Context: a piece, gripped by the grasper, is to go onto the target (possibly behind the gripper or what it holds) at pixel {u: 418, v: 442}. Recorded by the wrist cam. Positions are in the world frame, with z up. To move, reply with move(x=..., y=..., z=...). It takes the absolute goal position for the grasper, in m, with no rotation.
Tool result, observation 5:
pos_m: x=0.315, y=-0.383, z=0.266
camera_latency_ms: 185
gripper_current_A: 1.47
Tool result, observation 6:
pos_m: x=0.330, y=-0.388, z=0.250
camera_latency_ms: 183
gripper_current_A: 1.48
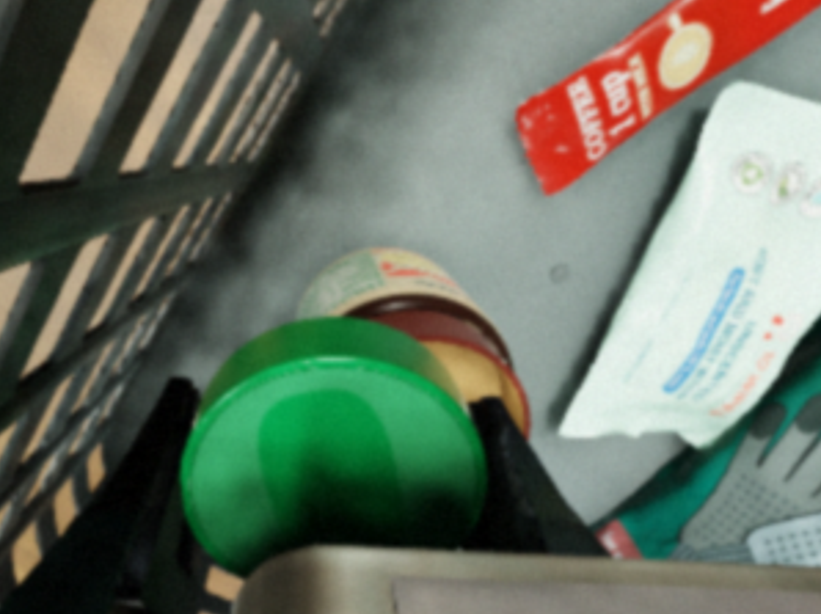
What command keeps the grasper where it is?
move(x=0.330, y=-0.388, z=0.250)
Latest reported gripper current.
1.48 A
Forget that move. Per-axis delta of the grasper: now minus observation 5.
x=0.015, y=-0.005, z=-0.016
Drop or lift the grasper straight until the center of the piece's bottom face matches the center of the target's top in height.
move(x=0.330, y=-0.388, z=0.247)
